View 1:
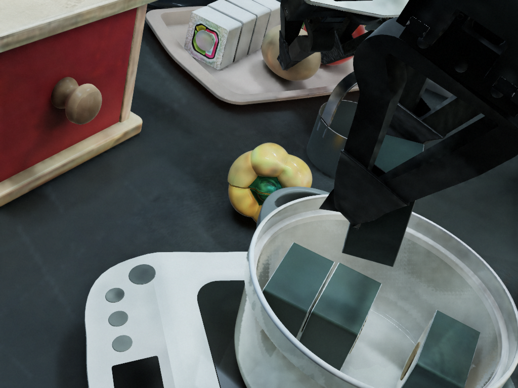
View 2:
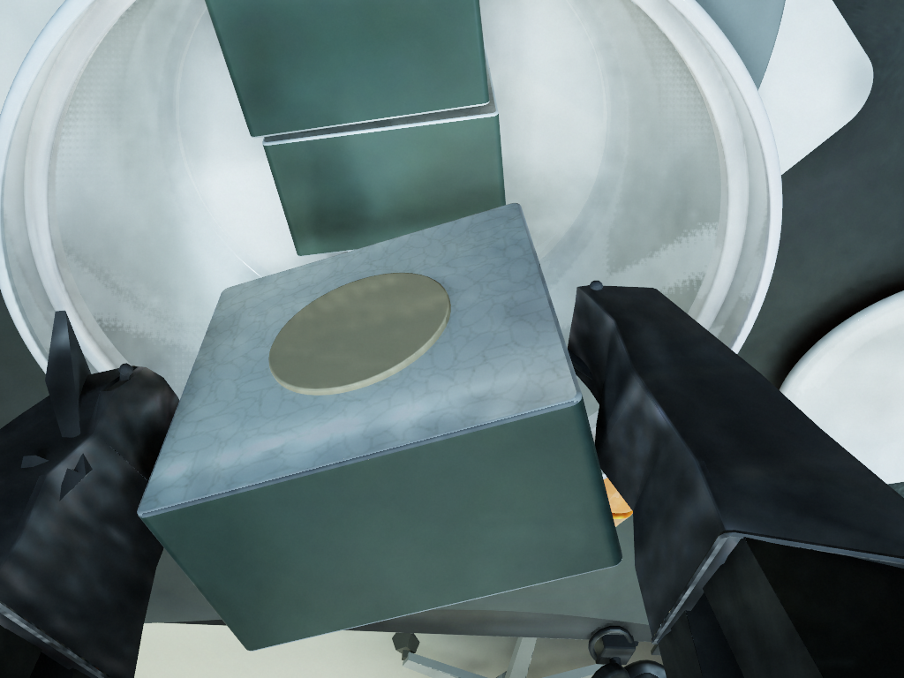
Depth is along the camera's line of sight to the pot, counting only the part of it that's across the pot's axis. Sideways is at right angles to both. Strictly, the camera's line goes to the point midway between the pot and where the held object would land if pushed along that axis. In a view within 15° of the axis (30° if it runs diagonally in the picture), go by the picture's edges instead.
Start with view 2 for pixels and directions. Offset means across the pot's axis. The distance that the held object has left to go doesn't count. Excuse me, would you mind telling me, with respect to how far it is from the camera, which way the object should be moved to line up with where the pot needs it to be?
Farther from the camera
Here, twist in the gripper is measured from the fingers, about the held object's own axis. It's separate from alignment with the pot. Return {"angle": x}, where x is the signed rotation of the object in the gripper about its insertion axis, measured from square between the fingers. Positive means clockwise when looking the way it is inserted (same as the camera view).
{"angle": -13}
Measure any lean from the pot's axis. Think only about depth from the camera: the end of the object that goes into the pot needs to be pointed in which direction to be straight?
Toward the camera
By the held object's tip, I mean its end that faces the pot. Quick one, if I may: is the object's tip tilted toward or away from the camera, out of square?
Away
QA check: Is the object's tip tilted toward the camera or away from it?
The tip is tilted 6° away from the camera.
